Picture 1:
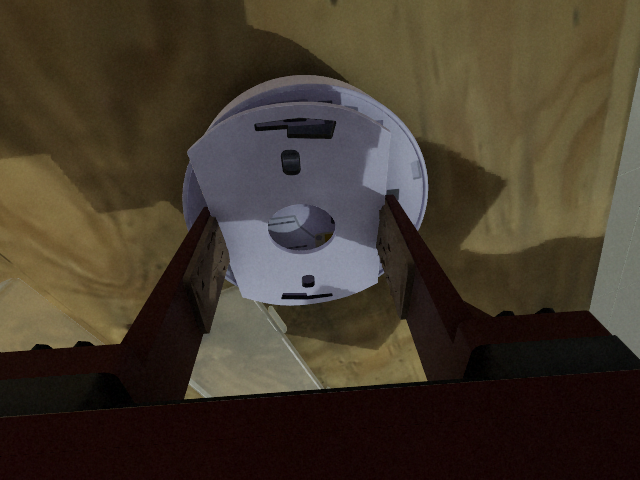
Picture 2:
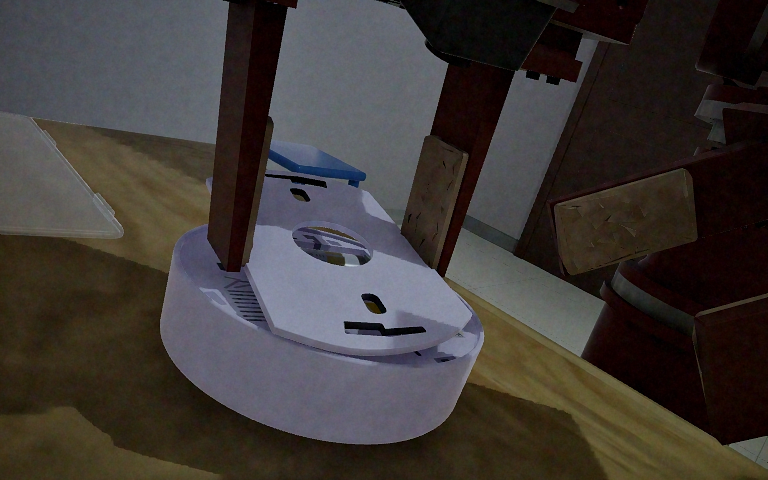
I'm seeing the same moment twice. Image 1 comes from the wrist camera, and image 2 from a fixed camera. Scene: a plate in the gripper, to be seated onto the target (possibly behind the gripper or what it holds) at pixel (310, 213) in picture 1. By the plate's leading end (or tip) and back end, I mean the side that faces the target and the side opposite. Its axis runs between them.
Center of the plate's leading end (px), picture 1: (300, 227)
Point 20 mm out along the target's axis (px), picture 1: (316, 241)
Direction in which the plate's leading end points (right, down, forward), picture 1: [-0.06, -0.71, 0.71]
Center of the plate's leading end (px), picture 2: (330, 249)
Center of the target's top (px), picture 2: (334, 284)
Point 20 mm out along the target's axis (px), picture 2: (353, 225)
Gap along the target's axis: 11.1 mm
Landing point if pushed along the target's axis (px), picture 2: (319, 282)
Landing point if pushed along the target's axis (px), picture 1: (298, 212)
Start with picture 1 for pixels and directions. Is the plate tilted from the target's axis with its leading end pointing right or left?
Right
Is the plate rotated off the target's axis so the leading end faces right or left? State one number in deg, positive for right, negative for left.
5.1
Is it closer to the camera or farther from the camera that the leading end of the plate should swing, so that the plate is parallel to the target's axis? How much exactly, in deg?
Farther, 9.5°
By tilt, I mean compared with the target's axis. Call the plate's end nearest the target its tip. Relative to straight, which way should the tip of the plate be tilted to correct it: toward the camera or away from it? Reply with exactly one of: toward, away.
away
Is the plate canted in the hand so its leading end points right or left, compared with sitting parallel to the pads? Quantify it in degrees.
Unclear from this view: somewhere between 5.0° left and 32.0° right. I'd look again from closer, or from another side.
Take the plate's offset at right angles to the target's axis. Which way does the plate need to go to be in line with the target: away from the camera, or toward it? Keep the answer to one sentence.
It needs to go away from the camera.
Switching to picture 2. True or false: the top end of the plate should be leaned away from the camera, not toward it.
True
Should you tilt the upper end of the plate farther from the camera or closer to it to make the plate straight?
farther
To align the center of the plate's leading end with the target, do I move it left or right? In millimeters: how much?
Right, 4.6 mm
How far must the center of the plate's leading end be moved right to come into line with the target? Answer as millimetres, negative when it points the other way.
4.6
